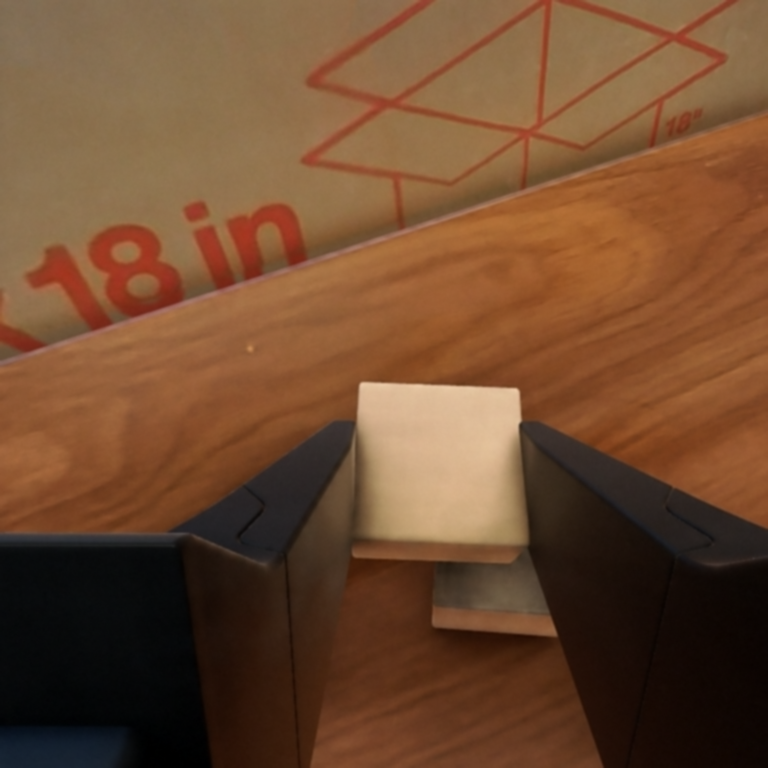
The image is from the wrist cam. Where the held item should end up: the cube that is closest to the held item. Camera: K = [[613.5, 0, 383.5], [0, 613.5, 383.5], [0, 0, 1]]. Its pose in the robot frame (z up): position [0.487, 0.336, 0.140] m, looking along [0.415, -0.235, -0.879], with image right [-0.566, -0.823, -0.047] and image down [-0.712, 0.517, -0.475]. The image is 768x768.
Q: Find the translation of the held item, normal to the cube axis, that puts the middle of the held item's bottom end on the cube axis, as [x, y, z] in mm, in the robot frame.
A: [-14.8, -8.0, 0.0]
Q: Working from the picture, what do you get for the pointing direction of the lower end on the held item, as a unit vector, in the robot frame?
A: [0.06, 0.03, -1.00]
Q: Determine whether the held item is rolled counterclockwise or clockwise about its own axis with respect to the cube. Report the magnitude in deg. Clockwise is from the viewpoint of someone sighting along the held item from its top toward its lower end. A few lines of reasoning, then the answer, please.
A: Across its lower end, its midline runs from (356, 483) to (507, 489)
Matched to the cube, that would run from (357, 478) to (507, 493)
So it's rolled about 3° counterclockwise
Answer: Counterclockwise, 3°
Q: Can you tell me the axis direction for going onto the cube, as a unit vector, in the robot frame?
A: [0.00, 0.00, -1.00]
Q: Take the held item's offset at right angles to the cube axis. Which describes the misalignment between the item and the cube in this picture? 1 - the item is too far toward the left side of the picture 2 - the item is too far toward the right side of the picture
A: 1
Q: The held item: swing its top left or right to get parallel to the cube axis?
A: Left
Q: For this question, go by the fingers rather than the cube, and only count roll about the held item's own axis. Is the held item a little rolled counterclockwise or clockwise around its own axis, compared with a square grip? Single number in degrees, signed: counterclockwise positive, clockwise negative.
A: -2
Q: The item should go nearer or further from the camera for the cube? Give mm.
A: Nearer, 2.6 mm.
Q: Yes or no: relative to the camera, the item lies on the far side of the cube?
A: Yes
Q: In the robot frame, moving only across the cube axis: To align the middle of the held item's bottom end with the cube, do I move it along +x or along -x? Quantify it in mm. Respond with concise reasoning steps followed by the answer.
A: Move right ≈ 16.6 mm, along [-0.79, -0.61, 0.00]
Move to the far side ≈ -2.6 mm, along [0.61, -0.79, 0.00]
x: 16.6 × -0.79 + -2.6 × 0.61 = -14.7 mm
Answer: -x, 14.7 mm
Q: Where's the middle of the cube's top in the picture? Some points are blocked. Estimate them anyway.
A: (509, 535)
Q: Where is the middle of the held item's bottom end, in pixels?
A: (432, 486)
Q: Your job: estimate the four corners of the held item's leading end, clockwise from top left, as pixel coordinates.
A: (360, 415), (504, 420), (511, 565), (352, 558)
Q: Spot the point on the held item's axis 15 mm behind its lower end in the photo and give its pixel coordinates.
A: (439, 459)
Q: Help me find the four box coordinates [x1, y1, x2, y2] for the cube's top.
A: [431, 460, 588, 621]
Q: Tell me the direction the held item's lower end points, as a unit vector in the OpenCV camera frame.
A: [-0.01, 0.45, 0.89]
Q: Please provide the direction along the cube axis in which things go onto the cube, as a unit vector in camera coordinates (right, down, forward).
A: [0.05, 0.47, 0.88]
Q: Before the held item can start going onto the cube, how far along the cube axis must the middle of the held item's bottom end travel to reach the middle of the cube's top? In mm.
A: 7.8 mm
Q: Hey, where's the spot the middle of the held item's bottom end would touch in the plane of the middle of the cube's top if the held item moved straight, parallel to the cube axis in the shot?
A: (431, 498)
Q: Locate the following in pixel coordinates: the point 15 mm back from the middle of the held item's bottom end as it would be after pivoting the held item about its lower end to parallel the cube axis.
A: (434, 457)
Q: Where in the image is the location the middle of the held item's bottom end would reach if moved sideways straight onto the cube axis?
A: (515, 524)
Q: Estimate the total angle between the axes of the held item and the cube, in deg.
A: 4°
